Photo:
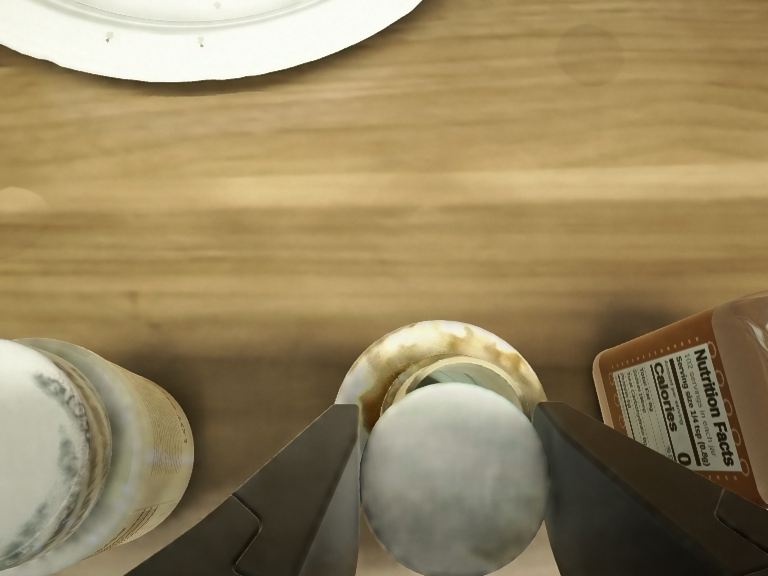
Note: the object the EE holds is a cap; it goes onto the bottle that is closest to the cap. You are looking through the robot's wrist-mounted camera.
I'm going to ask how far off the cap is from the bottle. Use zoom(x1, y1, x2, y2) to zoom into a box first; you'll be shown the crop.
zoom(290, 236, 630, 576)
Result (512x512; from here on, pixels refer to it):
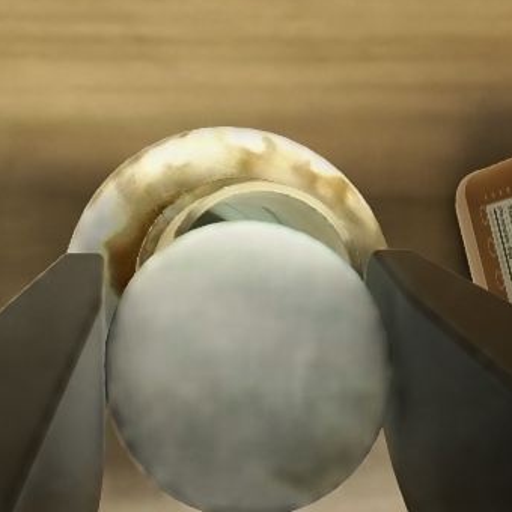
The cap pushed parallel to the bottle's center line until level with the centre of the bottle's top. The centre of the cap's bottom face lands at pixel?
(232, 369)
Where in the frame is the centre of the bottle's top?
(264, 281)
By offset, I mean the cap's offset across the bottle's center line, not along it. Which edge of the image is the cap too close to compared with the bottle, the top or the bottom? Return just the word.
bottom
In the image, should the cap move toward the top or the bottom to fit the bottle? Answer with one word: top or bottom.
top
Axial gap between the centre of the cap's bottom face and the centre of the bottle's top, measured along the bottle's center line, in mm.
Hard to tell when looking along the axis: about 0 to 6 mm. A look from the side would settle it.
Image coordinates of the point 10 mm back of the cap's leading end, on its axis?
(247, 363)
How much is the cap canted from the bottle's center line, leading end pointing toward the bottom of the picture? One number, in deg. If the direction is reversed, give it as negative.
5.1
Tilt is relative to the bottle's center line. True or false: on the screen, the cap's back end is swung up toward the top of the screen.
True
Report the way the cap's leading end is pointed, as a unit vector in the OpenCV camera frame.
[0.00, 0.32, 0.95]
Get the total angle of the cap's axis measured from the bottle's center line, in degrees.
6.8°
